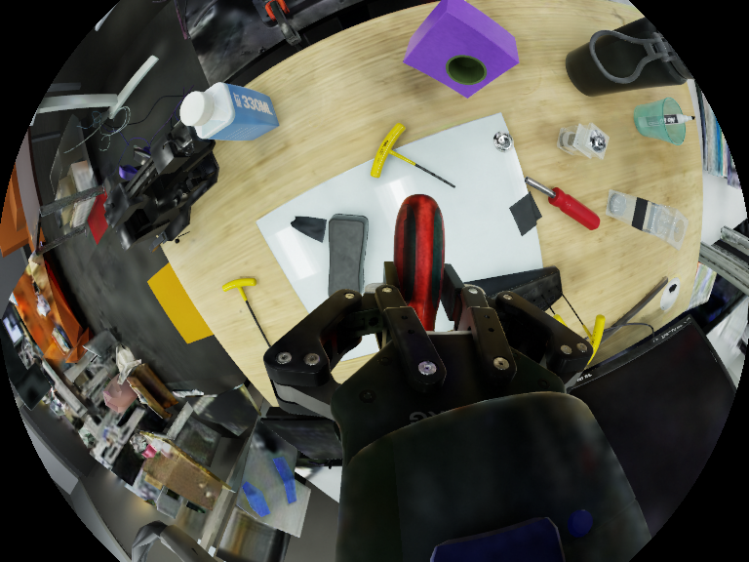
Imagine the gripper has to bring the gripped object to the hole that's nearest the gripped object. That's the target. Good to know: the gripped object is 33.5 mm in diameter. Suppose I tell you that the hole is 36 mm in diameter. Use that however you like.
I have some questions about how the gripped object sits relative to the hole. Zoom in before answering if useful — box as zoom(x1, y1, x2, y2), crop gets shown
zoom(250, 0, 630, 380)
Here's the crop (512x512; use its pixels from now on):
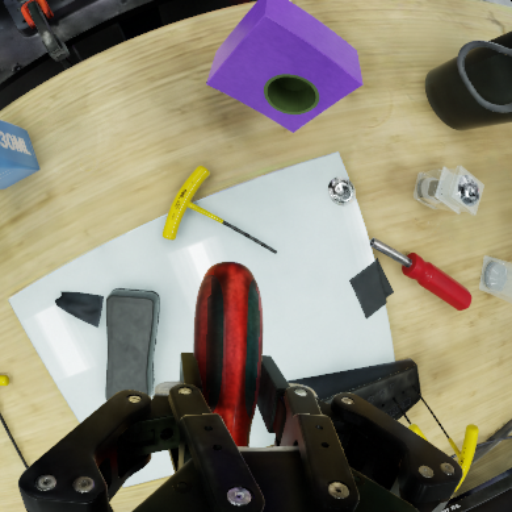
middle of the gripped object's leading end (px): [229, 265]
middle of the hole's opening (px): [291, 95]
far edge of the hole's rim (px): [288, 111]
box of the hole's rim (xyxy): [267, 76, 315, 112]
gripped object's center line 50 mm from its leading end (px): [227, 363]
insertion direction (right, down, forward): [0.22, -0.97, 0.05]
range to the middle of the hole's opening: 29.1 cm
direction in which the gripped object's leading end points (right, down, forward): [0.05, -0.99, 0.09]
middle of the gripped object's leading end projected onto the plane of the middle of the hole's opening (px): [261, 78]
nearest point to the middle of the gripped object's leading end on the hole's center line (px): [270, 282]
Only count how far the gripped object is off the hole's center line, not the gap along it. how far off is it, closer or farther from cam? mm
closer, 12.2 mm
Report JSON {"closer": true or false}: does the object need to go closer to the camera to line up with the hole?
{"closer": false}
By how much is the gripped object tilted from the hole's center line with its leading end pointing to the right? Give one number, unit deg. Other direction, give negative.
-10
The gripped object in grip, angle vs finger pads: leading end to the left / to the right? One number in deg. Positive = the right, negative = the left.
+2
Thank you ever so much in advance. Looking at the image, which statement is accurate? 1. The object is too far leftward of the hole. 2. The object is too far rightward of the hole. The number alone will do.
1
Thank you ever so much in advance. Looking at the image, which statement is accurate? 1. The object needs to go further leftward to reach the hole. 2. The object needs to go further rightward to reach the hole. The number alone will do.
2
